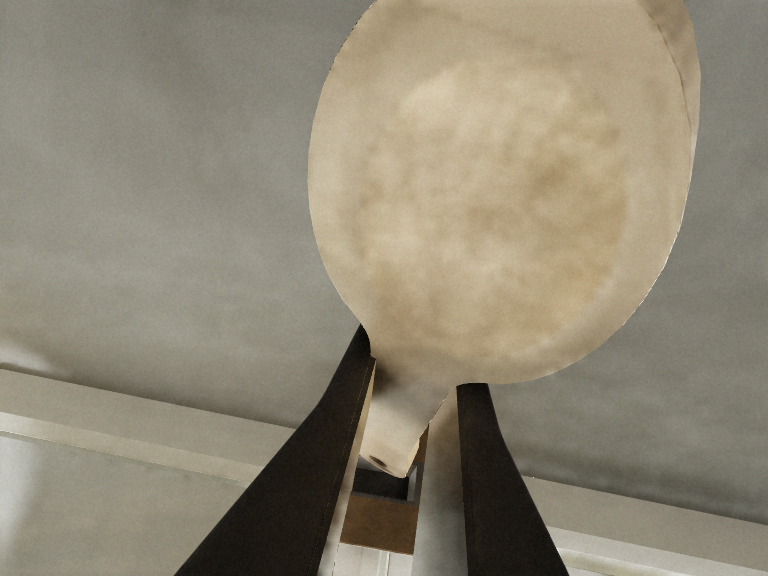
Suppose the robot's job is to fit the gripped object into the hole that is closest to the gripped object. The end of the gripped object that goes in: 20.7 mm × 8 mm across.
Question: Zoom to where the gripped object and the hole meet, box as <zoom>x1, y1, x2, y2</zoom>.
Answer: <zoom>300, 370, 450, 520</zoom>
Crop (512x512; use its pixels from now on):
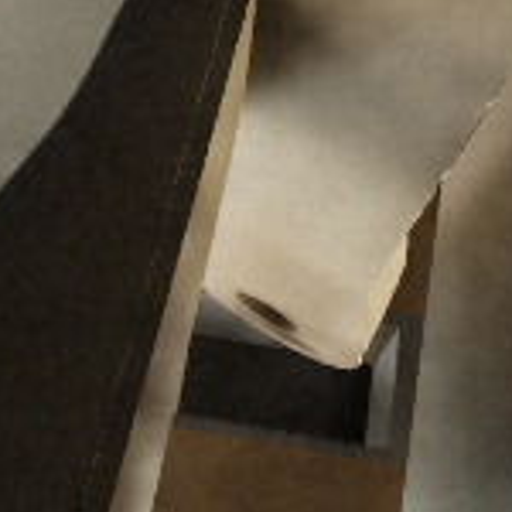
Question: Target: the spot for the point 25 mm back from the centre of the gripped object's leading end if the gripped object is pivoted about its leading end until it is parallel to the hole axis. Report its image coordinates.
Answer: (292, 243)
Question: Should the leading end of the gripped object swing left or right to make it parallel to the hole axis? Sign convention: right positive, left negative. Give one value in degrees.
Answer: 1
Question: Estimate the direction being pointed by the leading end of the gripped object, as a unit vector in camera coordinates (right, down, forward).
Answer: [-0.07, 0.56, 0.83]
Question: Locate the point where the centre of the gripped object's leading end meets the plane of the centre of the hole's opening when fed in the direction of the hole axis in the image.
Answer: (270, 331)
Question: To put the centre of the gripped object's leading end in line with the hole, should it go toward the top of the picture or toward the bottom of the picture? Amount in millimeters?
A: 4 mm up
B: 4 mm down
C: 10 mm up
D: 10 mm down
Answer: B
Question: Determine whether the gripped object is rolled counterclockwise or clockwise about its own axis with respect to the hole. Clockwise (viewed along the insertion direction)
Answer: clockwise
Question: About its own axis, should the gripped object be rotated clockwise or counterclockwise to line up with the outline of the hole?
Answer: counterclockwise
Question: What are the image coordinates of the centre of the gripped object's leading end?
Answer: (279, 296)
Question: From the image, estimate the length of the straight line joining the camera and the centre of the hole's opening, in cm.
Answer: 17.9 cm
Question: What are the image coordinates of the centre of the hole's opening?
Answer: (286, 367)
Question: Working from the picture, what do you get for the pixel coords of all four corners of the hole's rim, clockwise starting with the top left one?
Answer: (189, 289), (399, 325), (388, 449), (167, 411)
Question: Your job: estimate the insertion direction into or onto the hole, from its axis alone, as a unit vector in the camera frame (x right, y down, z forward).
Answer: [-0.05, 0.56, 0.83]
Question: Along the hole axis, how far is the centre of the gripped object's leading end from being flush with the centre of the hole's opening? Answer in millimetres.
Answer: Can't tell exactly from nearly end-on: roughly 18 to 37 mm. A side view would settle it.
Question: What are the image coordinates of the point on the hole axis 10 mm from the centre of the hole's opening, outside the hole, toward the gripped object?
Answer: (290, 354)
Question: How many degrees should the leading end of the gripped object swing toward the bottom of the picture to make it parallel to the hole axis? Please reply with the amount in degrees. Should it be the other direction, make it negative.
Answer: 0
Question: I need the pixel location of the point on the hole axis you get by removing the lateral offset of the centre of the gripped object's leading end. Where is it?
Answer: (296, 336)
